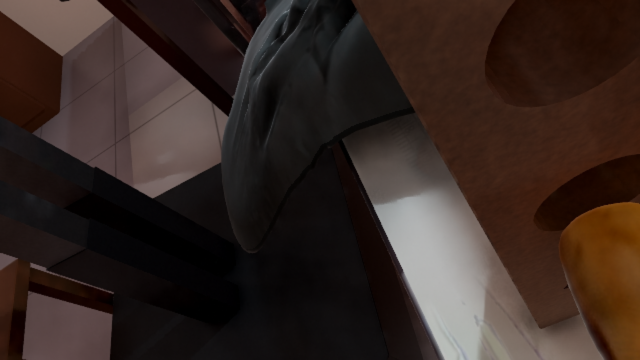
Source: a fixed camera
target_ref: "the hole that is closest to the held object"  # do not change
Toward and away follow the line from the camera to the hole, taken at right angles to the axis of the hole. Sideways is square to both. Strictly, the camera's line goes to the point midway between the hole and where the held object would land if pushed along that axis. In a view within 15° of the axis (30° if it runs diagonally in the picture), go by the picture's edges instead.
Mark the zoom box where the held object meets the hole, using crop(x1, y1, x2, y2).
crop(430, 150, 640, 360)
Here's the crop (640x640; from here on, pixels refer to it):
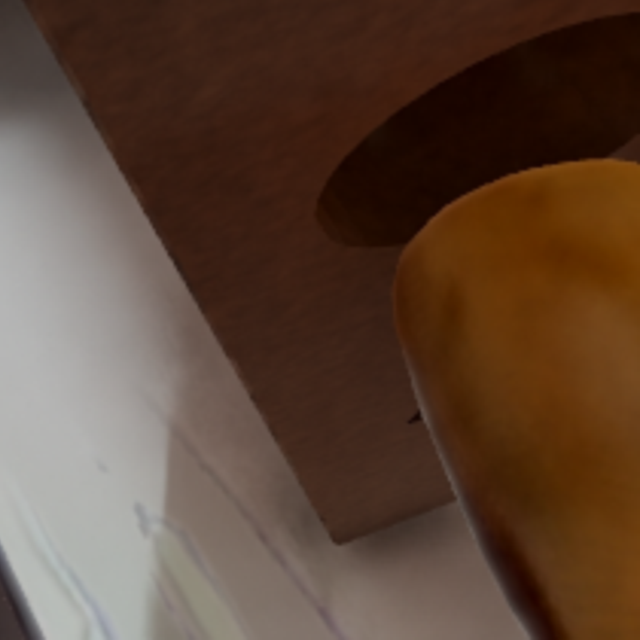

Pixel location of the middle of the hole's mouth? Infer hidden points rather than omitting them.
(502, 141)

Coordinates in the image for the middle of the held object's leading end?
(528, 195)

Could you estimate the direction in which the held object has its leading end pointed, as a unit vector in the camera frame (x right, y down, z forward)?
[-0.06, -0.84, 0.53]

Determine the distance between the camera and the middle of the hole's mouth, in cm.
13.3 cm

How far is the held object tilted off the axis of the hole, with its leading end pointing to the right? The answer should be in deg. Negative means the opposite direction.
10.8

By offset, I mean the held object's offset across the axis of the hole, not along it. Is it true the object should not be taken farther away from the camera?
Yes

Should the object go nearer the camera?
Yes
